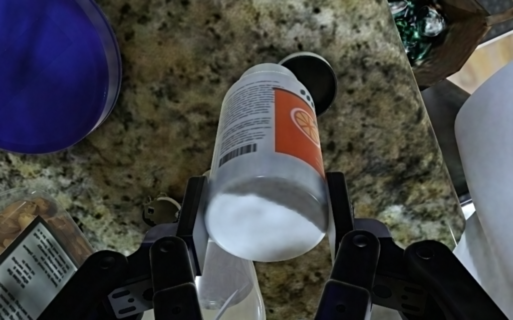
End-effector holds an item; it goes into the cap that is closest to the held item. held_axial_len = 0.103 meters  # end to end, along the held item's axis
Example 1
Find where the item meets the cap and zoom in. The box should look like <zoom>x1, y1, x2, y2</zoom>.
<zoom>160, 0, 400, 240</zoom>
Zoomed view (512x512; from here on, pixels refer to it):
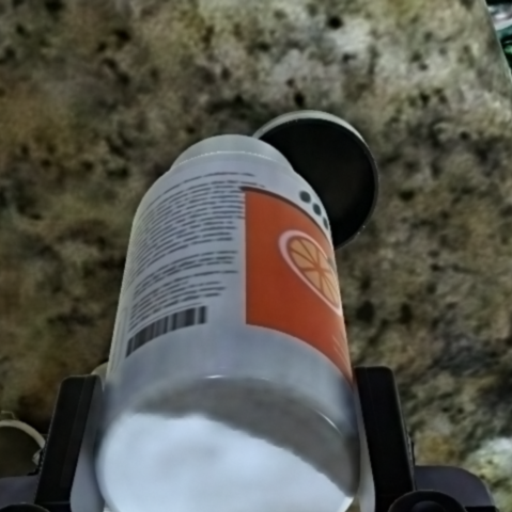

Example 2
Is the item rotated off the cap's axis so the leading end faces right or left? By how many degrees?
Right, 1 degree

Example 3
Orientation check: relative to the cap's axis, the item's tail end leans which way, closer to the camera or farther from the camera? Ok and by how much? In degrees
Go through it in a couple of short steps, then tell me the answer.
If it were straight, the item would be seen about 16° from end-on
It's seen about 30° from end-on
Its tail end leans 30 - 16 = 14° farther from the camera, so its leading end points closer to the camera
So: Farther, 14 degrees

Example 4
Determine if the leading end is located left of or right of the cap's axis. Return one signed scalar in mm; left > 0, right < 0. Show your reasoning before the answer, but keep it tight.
Leading end at [231, 196], cap at [307, 190]
Gap along the axis ≈ 6.7 mm
Pushed straight in, it lands at [231, 190]
Its miss has a component of 75.4 px left
Scale that way ≈ 3.6 px/mm
Offset = 75.4 / 3.6 = 20.9 mm
So: 20.9
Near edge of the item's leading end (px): [223, 134]
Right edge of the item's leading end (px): [299, 190]
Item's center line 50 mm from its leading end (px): [229, 306]
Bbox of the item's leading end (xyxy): [164, 134, 298, 252]
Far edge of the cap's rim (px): [312, 253]
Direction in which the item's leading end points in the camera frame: [0.03, -0.63, 0.78]
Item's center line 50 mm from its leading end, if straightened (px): [228, 257]
